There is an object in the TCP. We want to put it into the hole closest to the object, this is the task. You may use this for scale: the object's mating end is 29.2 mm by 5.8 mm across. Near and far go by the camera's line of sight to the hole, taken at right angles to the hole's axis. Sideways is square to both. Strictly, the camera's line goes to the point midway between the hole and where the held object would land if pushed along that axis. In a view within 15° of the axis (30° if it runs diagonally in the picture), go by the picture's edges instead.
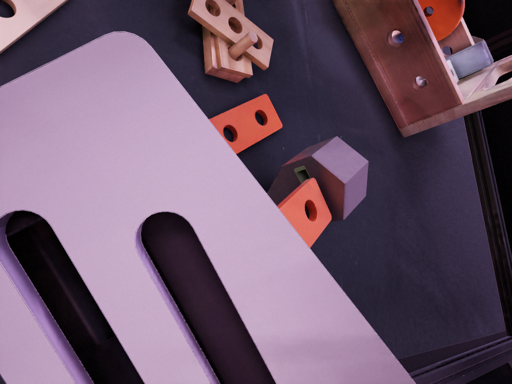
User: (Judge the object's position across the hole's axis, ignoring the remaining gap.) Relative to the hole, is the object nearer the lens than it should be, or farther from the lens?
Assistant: Nearer
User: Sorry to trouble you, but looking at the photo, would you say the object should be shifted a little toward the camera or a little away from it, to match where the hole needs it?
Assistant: away
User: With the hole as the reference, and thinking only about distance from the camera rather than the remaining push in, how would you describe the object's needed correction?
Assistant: Further from the camera
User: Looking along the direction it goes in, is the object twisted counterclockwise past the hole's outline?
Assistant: No.
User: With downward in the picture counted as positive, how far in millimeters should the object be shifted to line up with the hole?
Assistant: -5.9 mm
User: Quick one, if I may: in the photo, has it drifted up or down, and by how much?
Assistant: Down, 5.9 mm
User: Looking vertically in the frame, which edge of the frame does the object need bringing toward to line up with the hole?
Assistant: The top edge
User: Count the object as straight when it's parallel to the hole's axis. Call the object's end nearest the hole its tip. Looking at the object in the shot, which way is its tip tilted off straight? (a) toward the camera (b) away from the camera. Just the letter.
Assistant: b
